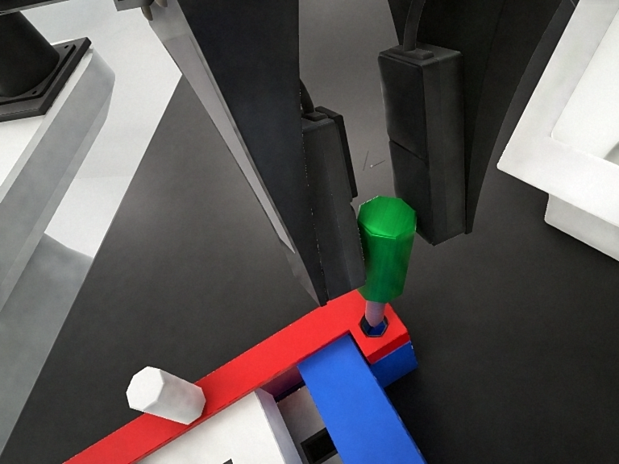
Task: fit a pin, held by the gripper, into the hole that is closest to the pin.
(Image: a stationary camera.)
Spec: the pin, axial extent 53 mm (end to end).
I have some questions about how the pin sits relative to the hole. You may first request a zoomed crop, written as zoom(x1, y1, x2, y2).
zoom(320, 250, 420, 350)
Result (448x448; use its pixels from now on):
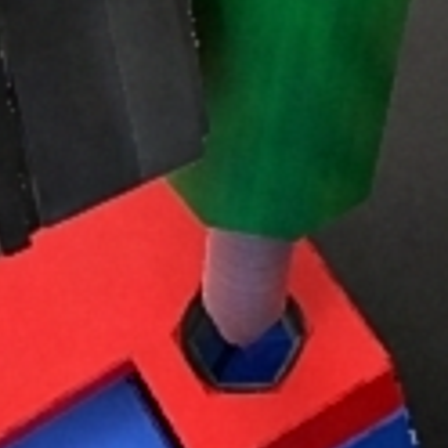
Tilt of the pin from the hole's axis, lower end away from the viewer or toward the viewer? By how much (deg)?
3° toward
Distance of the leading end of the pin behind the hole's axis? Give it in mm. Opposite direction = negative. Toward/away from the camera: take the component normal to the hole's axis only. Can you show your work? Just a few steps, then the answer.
Lower end at (240, 329), hole at (241, 332)
Gap along the axis ≈ 0.3 mm
Pushed straight in, it lands at (240, 330)
Its miss has a component of 2.0 px away from the viewer
Scale that way ≈ 12.87 px/mm
Offset = 2.0 / 12.87 = 0.2 mm
Answer: 0.2
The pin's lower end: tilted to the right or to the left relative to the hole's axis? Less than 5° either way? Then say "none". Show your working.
Lower end at (240, 329)
30 mm back along its center line: (269, 95)
If it were straight, that would be at (159, 160)
The difference has a component of 128.1 px to the right
At about 16.15 px/mm, that's 128.1 / 16.15 = 7.9 mm
Its rear end leans asin(7.9 / 30) = 15° that way, so its lower end points to the left
Answer: left
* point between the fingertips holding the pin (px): (282, 13)
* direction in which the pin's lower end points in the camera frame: [0.05, 0.65, 0.76]
